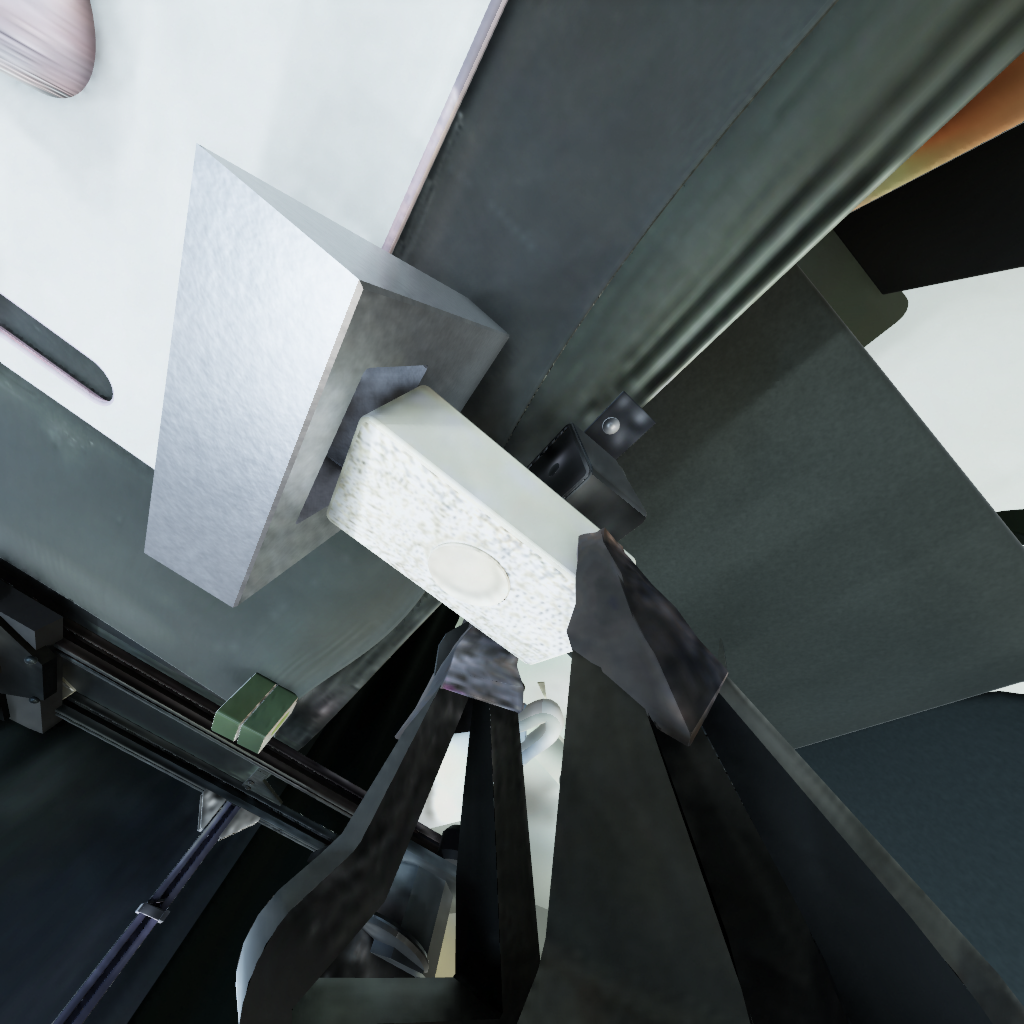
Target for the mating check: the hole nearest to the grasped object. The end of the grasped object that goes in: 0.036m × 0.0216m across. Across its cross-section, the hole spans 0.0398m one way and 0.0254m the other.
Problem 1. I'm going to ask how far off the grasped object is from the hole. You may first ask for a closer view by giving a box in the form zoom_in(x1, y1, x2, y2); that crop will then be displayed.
zoom_in(220, 270, 620, 670)
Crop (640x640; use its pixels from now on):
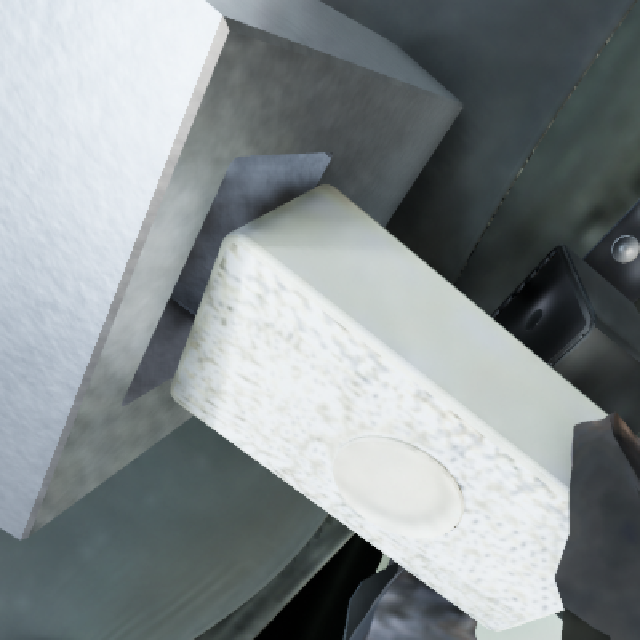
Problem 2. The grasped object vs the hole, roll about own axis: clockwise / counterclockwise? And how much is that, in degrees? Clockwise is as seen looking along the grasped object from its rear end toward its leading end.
13° counterclockwise
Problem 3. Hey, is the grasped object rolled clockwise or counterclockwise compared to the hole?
counterclockwise
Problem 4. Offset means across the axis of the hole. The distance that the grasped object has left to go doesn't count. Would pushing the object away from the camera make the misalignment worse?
Yes
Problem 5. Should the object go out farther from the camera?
No
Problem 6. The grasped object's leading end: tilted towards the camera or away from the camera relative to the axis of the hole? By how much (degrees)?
1° towards
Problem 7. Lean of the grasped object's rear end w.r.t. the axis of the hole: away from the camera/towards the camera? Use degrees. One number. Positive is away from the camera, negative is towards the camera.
1
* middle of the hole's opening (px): (230, 276)
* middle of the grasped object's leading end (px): (241, 290)
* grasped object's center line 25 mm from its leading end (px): (377, 393)
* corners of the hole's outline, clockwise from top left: (233, 156), (334, 152), (229, 343), (119, 409)
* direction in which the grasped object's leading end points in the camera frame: [-0.77, -0.61, -0.17]
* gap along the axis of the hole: 1.4 mm
